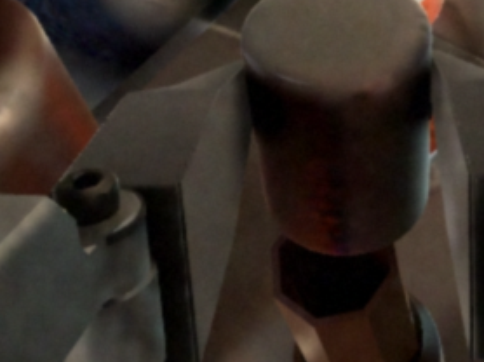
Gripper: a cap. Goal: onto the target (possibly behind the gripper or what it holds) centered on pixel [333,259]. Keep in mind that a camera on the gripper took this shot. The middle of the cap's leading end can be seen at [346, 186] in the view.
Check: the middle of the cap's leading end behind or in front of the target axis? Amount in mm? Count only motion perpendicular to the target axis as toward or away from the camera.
Behind, 6.9 mm
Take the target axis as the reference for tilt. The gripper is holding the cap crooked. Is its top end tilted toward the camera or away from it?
away
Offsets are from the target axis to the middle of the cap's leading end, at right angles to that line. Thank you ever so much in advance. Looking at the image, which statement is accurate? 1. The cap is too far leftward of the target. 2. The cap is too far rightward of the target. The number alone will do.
2
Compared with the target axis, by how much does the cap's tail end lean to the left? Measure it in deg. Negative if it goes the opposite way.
-8
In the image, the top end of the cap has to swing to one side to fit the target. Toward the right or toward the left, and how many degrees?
Toward the left, 8°
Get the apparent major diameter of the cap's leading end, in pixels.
164 px
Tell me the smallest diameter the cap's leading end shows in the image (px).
129 px
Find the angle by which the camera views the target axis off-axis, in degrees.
28 degrees
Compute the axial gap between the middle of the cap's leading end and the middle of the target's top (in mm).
10.0 mm
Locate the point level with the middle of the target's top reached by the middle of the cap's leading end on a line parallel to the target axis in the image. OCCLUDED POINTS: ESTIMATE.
[354, 214]
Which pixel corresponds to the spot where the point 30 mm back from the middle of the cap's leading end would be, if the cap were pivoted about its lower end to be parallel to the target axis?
[314, 81]
